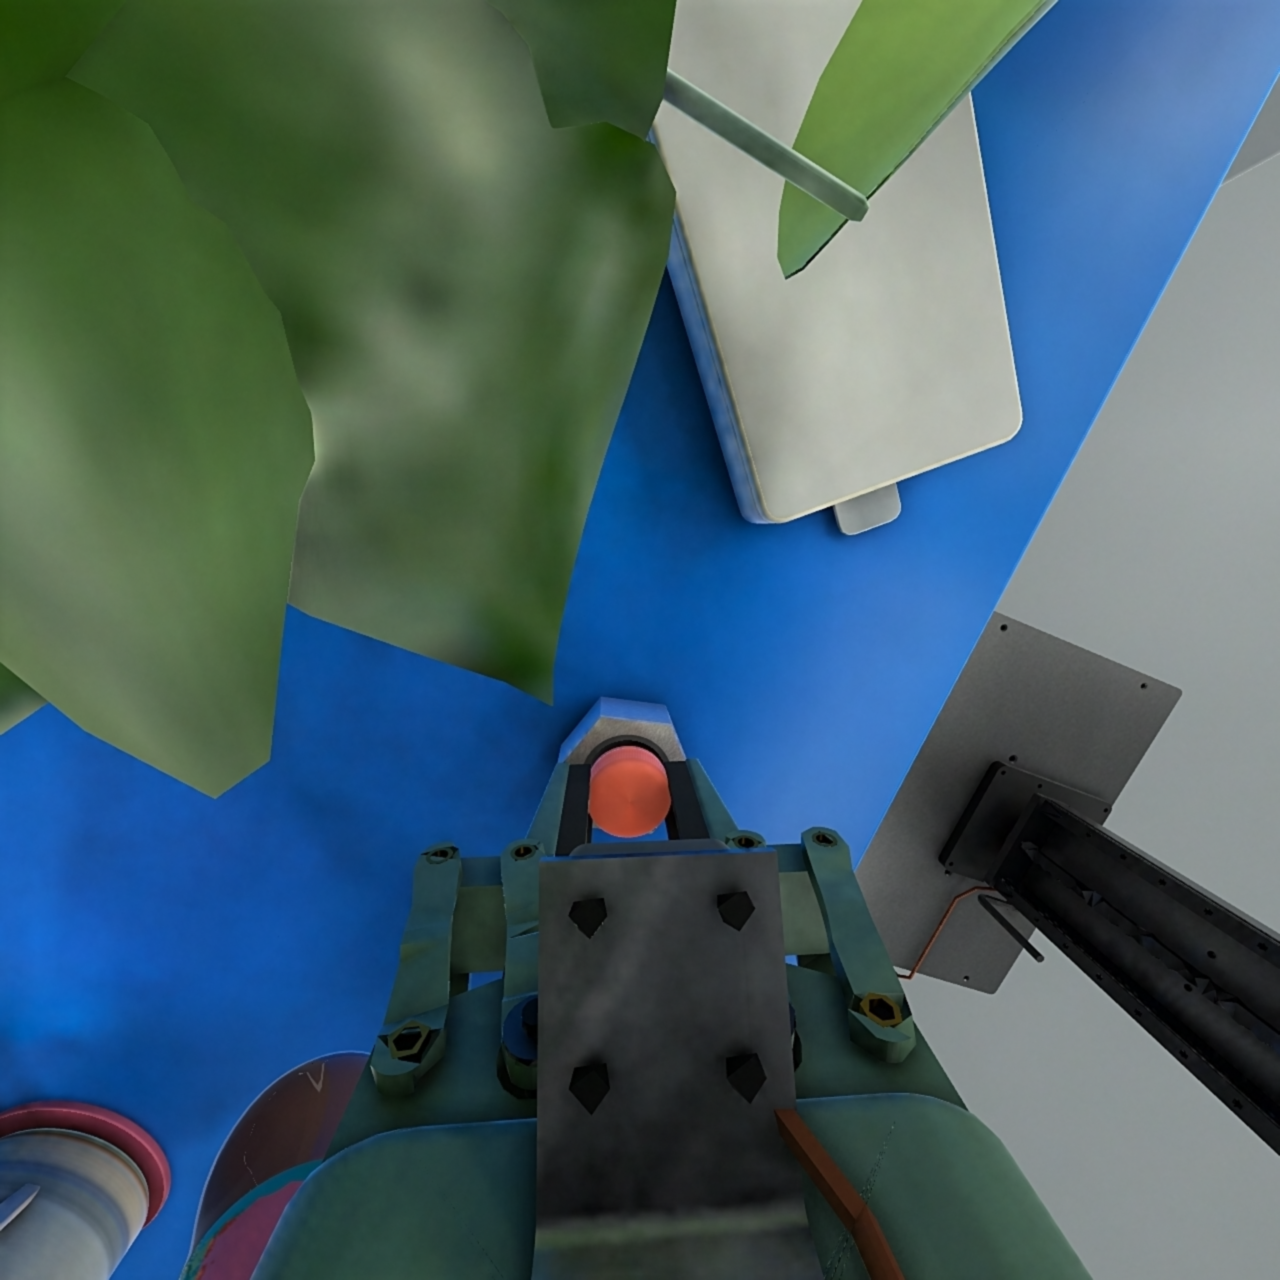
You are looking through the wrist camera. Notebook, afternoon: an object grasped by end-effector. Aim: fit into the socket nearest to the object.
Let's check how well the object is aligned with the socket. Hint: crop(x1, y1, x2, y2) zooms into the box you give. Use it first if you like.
crop(530, 690, 720, 880)
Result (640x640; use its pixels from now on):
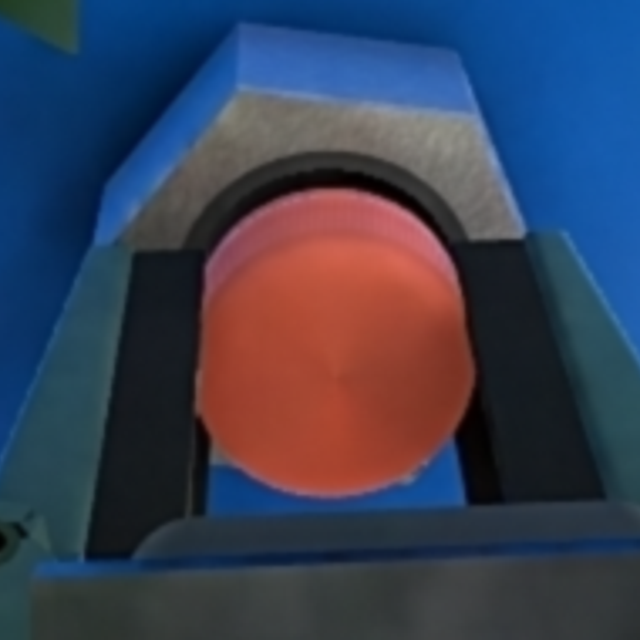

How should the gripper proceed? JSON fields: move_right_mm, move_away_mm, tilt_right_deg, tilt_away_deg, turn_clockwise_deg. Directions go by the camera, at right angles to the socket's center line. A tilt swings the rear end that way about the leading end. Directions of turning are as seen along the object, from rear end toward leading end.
{"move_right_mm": 0.0, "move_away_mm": 4.6, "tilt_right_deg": -1, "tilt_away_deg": 1, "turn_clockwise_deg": 0}

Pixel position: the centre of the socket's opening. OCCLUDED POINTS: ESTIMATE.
[326, 293]

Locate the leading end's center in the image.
[327, 305]

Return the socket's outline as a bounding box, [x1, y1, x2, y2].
[193, 170, 457, 412]

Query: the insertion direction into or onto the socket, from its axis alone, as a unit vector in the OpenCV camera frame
[-0.06, -0.22, 0.97]

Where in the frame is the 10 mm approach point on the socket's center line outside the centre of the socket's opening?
[329, 338]

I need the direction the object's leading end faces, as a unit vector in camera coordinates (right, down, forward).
[-0.08, -0.20, 0.98]

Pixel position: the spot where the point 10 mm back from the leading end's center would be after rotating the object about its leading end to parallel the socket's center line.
[331, 354]
